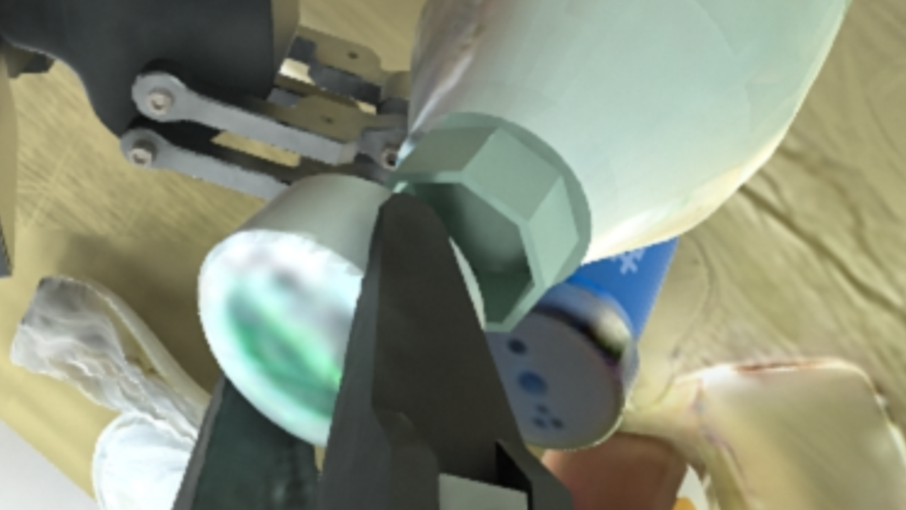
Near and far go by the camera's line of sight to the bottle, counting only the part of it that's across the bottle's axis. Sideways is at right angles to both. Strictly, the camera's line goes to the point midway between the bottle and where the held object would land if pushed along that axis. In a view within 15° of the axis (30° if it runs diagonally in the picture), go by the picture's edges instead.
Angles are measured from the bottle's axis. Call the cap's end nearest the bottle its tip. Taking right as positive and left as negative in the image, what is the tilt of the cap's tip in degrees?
3°
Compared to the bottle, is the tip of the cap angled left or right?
Right.
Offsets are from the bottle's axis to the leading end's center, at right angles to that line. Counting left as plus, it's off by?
5.6 mm
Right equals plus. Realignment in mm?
5.6 mm
